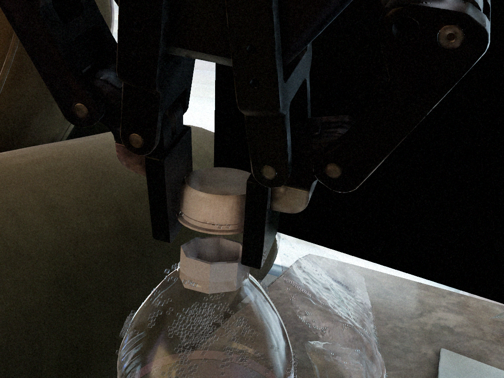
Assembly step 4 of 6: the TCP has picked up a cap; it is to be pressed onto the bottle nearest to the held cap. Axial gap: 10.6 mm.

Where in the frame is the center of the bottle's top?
[215, 249]

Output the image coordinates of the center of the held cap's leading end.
[219, 216]

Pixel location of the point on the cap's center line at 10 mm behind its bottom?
[220, 190]

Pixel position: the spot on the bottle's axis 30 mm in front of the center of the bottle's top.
[221, 167]

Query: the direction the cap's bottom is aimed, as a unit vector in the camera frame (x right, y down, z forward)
[-0.08, 0.92, 0.38]

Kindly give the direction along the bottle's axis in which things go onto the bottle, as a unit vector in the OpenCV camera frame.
[-0.08, 0.95, 0.30]

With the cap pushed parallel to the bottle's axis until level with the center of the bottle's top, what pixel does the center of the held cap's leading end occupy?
[217, 243]

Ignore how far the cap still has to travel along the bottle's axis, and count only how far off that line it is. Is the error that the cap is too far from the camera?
Yes

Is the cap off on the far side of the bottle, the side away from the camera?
Yes

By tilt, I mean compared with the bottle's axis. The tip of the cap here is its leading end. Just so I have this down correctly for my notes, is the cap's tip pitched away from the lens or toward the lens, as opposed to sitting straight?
Away
